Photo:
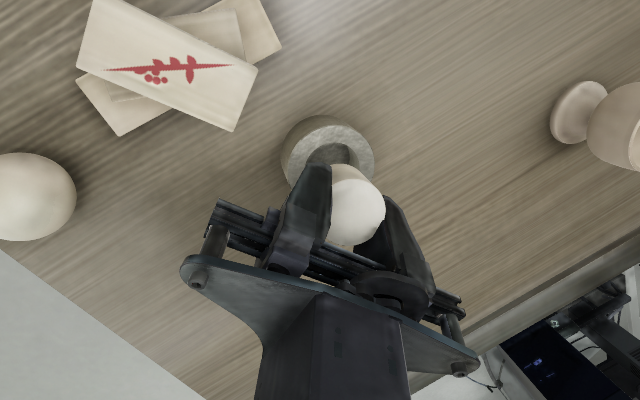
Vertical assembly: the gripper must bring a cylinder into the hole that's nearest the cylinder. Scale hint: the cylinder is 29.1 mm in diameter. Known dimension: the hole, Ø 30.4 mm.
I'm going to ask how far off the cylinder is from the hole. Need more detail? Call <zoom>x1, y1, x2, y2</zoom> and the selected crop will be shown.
<zoom>260, 110, 420, 270</zoom>
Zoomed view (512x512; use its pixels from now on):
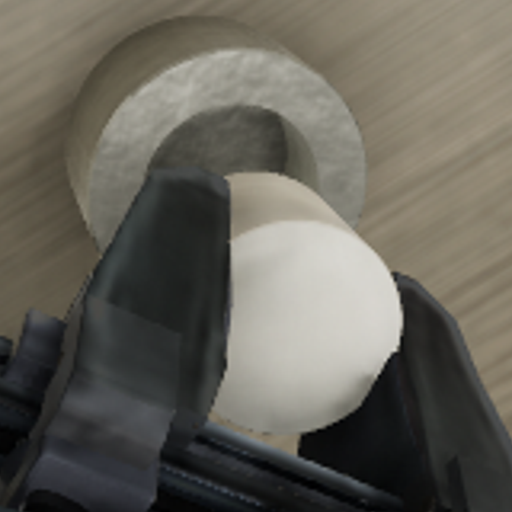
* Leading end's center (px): (250, 265)
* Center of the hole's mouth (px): (231, 193)
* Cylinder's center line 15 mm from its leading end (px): (269, 295)
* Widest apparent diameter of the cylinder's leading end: 192 px
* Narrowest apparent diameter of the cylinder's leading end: 179 px
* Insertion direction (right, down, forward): [-0.22, -0.40, 0.89]
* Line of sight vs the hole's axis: 25°
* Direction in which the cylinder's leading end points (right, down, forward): [-0.13, -0.30, 0.94]
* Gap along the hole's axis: 20.3 mm
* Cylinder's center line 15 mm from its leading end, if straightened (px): (279, 306)
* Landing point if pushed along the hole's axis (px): (218, 218)
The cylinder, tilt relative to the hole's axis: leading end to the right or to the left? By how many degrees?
6° right
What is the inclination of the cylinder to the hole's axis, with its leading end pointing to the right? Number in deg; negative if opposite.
6
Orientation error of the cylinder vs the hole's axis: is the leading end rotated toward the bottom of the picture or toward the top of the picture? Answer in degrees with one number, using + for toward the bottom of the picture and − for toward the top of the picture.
7
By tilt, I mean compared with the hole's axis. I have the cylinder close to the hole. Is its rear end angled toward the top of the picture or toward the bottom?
Top
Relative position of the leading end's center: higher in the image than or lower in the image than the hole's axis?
Lower
